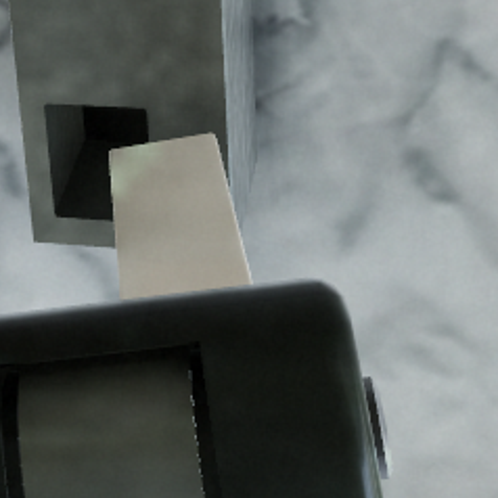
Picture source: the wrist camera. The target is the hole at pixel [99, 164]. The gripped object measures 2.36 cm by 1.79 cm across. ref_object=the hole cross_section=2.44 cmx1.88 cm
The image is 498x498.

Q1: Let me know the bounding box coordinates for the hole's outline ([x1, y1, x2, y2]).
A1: [43, 103, 154, 224]
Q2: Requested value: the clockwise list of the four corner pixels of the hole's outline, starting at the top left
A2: (43, 103), (146, 108), (154, 224), (54, 216)
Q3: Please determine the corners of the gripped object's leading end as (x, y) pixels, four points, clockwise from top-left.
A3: (108, 148), (214, 130), (236, 261), (132, 277)
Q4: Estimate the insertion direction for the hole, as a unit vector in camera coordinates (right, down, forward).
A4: [0.26, -0.40, 0.88]
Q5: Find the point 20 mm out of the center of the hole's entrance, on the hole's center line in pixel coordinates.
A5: (75, 227)
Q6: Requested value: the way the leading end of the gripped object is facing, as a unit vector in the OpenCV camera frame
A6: [0.04, -0.21, 0.98]
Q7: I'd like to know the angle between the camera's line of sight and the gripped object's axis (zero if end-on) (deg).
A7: 23°
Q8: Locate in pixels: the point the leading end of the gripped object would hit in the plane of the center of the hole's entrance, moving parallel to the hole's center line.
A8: (189, 148)
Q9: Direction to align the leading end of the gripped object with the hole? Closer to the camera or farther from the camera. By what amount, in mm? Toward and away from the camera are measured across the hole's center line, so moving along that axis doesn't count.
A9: farther, 10 mm
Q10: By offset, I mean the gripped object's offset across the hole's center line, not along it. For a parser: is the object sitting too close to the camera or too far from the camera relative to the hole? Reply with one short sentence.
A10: It is too close to the camera.
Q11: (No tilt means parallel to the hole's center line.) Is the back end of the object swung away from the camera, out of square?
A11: No
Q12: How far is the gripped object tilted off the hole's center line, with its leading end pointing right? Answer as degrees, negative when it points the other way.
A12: -9
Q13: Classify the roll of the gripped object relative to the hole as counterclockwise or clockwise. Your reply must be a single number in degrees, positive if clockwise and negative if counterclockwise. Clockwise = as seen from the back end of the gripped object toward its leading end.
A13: -7
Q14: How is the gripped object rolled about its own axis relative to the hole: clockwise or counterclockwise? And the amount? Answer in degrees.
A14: counterclockwise, 7°
